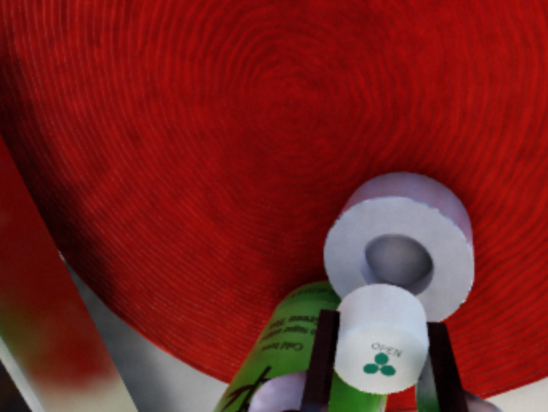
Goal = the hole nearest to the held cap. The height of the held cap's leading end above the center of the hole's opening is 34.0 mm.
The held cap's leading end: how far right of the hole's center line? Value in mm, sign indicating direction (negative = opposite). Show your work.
Leading end at (380, 318), hole at (395, 267)
Gap along the axis ≈ 34.0 mm
Pushed straight in, it lands at (395, 263)
Its miss has a component of 1.7 px left
Scale that way ≈ 2.44 px/mm
Offset = 1.7 / 2.44 = 0.7 mm
Answer: -0.7
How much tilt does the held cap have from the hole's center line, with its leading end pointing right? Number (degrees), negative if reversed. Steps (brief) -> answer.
Leading end at (380, 318)
10 mm back along its center line: (380, 341)
If it were straight, that would be at (374, 339)
The difference has a component of 6.2 px right
At about 3.24 px/mm, that's 6.2 / 3.24 = 1.9 mm
Its tail end leans asin(1.9 / 10) = 11° that way, so its leading end points left
Answer: -11
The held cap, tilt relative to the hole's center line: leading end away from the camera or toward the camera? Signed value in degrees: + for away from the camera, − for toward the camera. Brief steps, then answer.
If it were straight, the held cap would be seen about 41° from end-on
It's seen about 43° from end-on
Its tail end leans 43 - 41 = 2° away from the camera, so its leading end points toward the camera
Answer: -2
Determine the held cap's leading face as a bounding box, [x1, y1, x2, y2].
[335, 282, 425, 351]
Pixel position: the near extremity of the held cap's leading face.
(389, 282)
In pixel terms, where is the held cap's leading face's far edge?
(371, 350)
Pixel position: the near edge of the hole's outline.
(404, 235)
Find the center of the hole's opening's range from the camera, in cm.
16.9 cm
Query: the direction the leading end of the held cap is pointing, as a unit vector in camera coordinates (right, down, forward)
[0.03, -0.40, 0.91]
